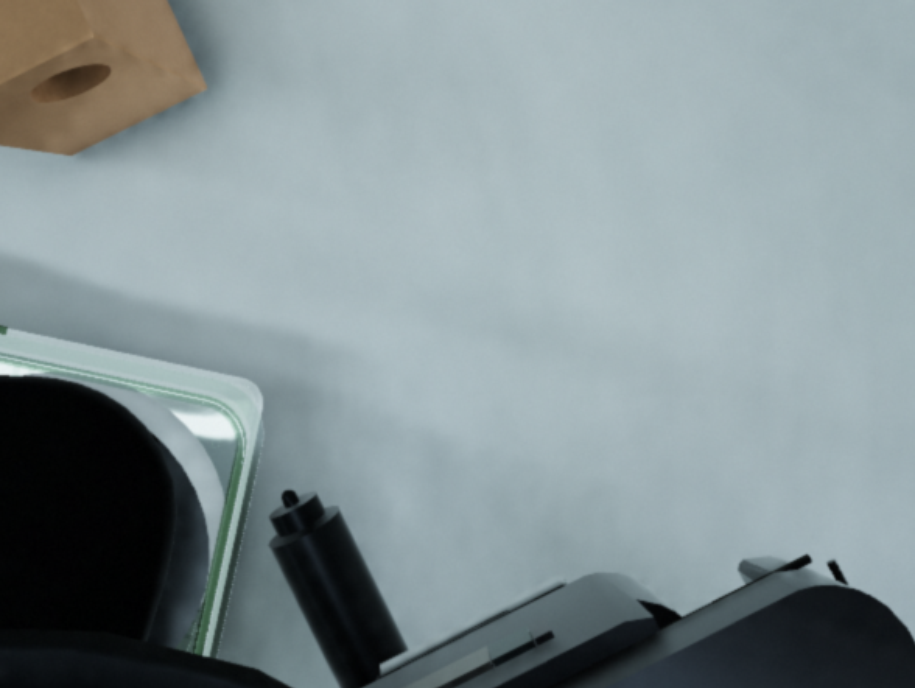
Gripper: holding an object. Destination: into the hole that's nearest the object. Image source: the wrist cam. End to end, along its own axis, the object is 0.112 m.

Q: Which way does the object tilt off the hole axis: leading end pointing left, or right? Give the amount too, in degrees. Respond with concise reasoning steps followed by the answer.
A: Leading end at [285, 490]
30 mm back along its center line: [365, 652]
If it were straight, that would be at [361, 653]
The difference has a component of 4.4 px right
At about 6.18 px/mm, that's 4.4 / 6.18 = 0.7 mm
Its back end leans asin(0.7 / 30) = 1° that way, so its leading end points left
So: Left, 1 deg
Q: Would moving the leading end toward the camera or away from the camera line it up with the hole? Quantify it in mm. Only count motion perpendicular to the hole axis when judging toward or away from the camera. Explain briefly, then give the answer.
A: Leading end at [285, 490], hole at [70, 83]
Gap along the axis ≈ 76.3 mm
Pushed straight in, it lands at [89, 66]
Its miss has a component of 10.0 px toward the camera
Scale that way ≈ 1.89 px/mm
Offset = 10.0 / 1.89 = 5.3 mm
So: Away, 5.3 mm
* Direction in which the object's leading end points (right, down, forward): [-0.44, -0.90, -0.02]
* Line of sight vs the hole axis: 73 deg
